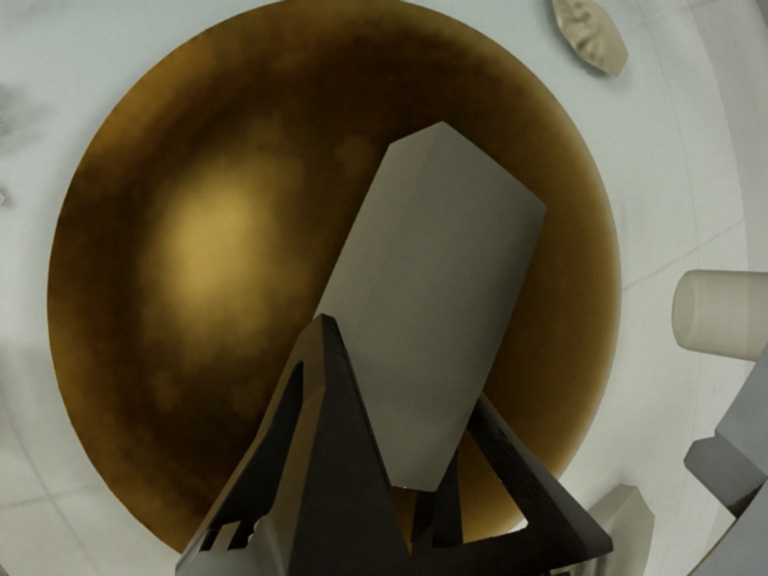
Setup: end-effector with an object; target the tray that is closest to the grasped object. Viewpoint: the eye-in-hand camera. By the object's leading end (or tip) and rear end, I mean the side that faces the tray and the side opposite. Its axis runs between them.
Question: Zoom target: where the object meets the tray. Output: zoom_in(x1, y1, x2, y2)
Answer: zoom_in(150, 140, 580, 570)
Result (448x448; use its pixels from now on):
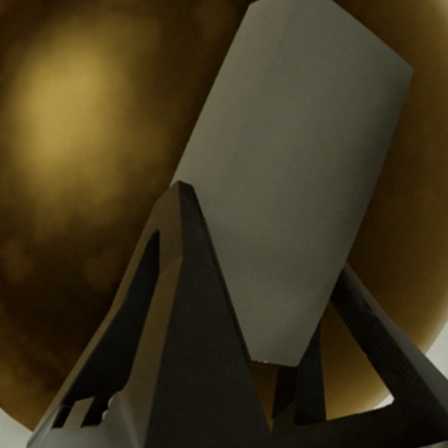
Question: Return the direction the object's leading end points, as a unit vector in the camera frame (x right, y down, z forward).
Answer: [-0.49, -0.08, 0.87]
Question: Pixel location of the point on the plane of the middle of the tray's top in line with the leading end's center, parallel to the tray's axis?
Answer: [245, 169]
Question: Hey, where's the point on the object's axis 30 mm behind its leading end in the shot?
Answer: [306, 184]
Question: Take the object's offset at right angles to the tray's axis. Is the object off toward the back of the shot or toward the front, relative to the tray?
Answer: Toward the front
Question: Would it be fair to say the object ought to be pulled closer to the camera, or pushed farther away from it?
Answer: pushed
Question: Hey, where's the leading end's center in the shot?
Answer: [251, 171]
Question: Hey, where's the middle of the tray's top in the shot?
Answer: [245, 184]
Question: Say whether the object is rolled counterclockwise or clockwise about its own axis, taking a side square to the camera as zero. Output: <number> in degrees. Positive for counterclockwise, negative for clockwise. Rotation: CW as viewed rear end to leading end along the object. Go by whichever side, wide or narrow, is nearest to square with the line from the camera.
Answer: -11
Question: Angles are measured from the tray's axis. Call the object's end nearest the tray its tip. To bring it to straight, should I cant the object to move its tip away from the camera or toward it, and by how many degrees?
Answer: Tip away from the camera, 6°
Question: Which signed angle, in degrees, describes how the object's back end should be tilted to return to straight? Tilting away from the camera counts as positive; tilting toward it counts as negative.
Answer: -6°
